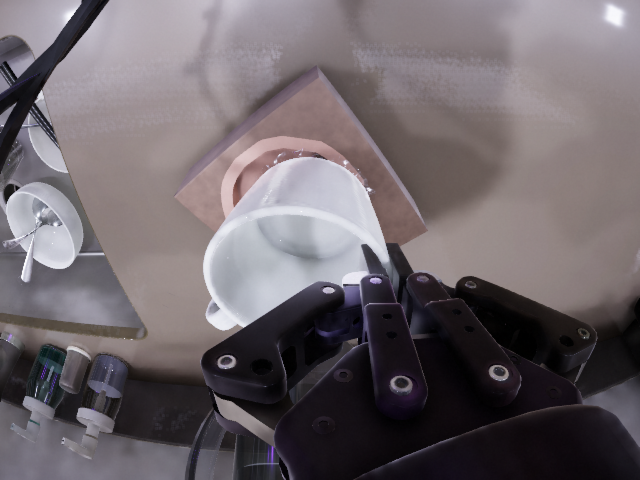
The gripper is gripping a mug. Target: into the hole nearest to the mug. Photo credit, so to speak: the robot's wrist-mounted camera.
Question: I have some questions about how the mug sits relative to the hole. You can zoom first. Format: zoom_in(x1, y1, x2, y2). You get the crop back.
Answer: zoom_in(180, 100, 440, 360)
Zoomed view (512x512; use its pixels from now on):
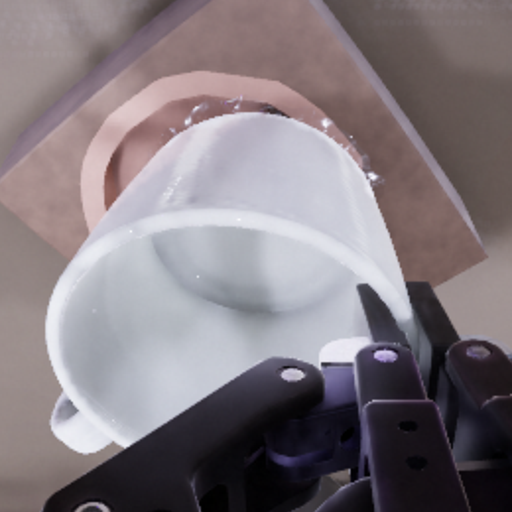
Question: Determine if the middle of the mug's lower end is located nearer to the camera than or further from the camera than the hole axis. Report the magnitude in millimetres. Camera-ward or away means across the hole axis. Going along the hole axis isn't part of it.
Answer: Nearer, 5.9 mm
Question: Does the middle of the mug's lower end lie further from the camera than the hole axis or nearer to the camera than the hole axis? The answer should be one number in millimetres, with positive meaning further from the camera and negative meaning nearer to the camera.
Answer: -5.9
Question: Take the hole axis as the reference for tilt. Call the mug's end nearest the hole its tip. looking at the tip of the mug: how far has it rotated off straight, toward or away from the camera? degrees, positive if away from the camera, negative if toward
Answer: +2°
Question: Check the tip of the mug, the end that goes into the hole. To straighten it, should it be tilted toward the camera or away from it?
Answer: Toward the camera
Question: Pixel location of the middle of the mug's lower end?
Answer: (258, 214)
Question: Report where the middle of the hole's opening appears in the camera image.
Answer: (220, 205)
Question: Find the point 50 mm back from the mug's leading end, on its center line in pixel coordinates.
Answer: (240, 319)
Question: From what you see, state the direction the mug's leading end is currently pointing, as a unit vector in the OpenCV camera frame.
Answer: [0.07, -0.61, 0.79]
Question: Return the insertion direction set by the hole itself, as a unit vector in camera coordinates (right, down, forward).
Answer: [-0.04, -0.64, 0.77]
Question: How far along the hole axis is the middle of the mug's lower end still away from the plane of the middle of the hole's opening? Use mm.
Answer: 13.8 mm
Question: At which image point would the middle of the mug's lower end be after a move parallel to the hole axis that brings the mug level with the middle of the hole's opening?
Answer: (257, 191)
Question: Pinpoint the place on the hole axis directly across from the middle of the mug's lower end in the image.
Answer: (219, 229)
